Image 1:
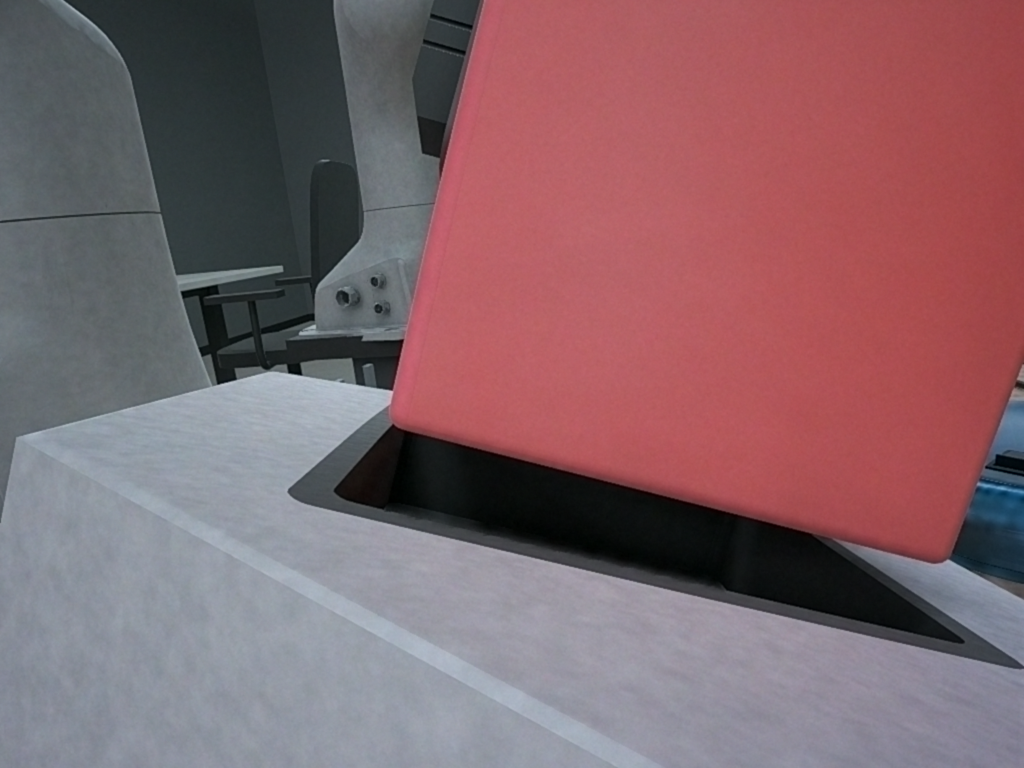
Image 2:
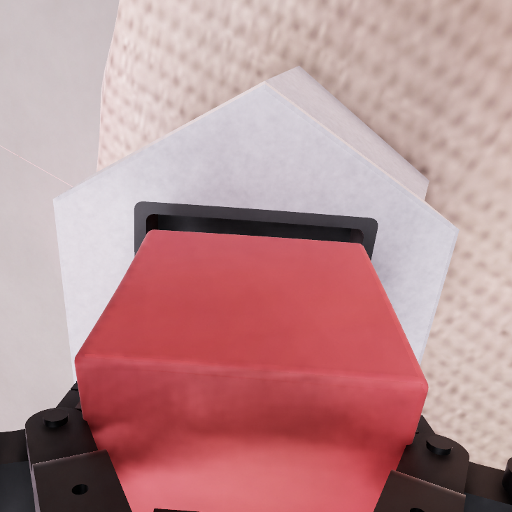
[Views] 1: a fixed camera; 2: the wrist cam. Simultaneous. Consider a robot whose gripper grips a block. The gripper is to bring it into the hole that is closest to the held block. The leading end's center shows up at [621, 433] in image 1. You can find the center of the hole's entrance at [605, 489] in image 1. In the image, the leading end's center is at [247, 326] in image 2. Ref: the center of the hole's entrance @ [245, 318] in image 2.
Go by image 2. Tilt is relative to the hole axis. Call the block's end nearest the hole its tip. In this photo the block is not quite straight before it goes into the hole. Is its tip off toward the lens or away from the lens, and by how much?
Toward the lens, 3°

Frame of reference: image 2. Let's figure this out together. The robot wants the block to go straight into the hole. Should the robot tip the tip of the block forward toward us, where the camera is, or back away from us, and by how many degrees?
Back away from us, 3 degrees.

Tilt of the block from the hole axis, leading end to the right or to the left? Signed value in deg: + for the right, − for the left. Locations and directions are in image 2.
-1

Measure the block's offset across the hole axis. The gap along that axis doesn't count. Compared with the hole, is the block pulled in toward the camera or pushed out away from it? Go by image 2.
Pulled in

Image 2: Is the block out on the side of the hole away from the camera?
No
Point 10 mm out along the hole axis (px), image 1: [620, 431]
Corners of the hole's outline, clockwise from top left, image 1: [408, 405], [740, 485], [980, 650], [325, 497]
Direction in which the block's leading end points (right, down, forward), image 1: [-0.26, 0.95, 0.15]
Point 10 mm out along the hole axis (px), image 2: [244, 331]
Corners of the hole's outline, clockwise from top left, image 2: [143, 212], [365, 229], [330, 406], [148, 391]
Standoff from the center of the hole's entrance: 9 mm
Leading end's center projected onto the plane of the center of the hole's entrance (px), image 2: [247, 314]
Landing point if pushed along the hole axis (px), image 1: [607, 487]

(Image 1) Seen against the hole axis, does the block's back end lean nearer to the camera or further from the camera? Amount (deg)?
Nearer, 3 deg

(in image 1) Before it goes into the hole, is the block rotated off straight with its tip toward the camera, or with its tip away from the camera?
It's rotated with its tip away from the camera.
